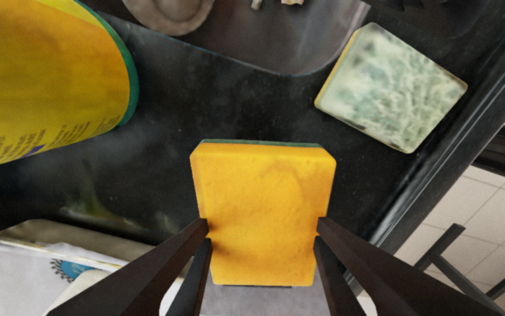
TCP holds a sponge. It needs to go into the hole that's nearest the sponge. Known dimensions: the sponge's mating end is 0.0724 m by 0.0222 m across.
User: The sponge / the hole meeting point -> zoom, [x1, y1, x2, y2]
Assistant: [150, 66, 400, 316]
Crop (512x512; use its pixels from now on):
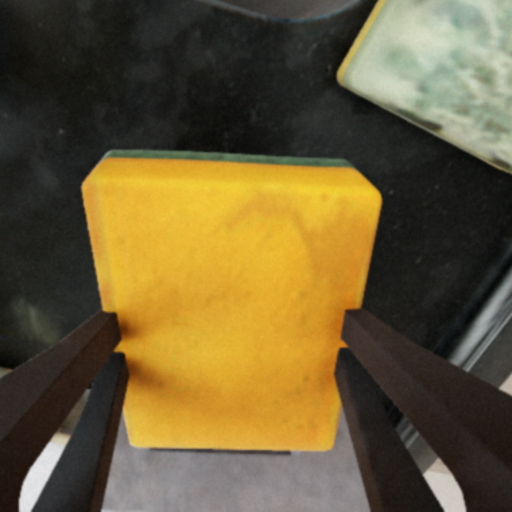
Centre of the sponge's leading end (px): [229, 420]
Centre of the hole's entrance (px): [223, 423]
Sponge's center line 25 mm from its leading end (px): [230, 376]
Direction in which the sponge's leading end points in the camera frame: [0.01, 0.90, 0.43]
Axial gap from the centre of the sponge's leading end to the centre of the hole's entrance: 49.2 mm
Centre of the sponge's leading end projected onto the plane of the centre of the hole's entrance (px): [219, 452]
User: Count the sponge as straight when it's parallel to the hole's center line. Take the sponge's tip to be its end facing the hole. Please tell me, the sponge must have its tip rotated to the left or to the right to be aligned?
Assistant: To the left.
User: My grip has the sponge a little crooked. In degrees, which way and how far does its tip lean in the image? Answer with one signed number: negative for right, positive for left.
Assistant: -4°
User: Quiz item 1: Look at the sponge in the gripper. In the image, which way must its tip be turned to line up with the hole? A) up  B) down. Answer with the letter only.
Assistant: A
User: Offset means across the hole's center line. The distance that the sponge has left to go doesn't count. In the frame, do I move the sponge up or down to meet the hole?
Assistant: up
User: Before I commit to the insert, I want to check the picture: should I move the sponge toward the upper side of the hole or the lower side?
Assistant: Move it toward the upper side in the picture.
